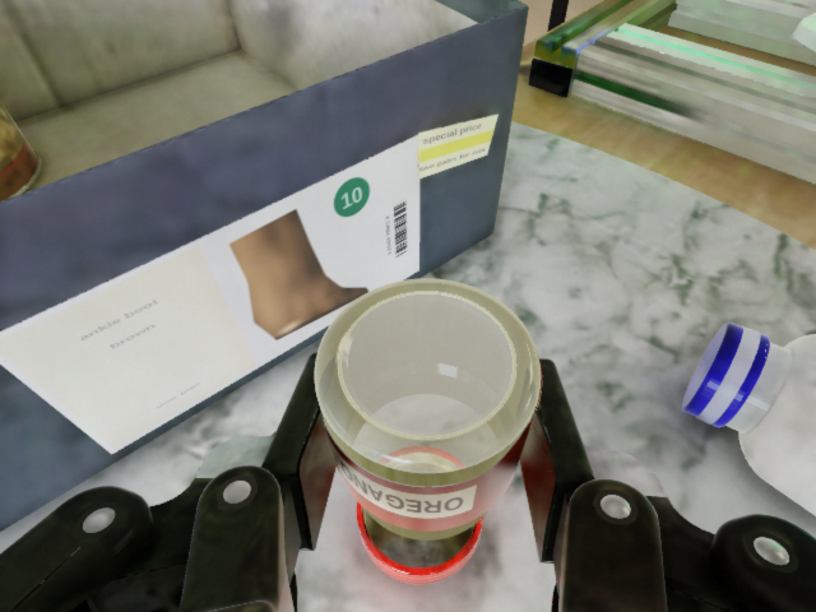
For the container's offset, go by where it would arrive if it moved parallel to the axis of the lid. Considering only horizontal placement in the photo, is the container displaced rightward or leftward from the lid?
It's displaced rightward.
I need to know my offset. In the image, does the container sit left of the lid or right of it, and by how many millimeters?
Right of it, 2.0 mm
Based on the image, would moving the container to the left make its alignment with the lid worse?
No
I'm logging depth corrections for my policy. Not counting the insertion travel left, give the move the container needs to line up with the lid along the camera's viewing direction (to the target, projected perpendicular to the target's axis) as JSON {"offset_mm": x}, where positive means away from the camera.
{"offset_mm": 4.7}
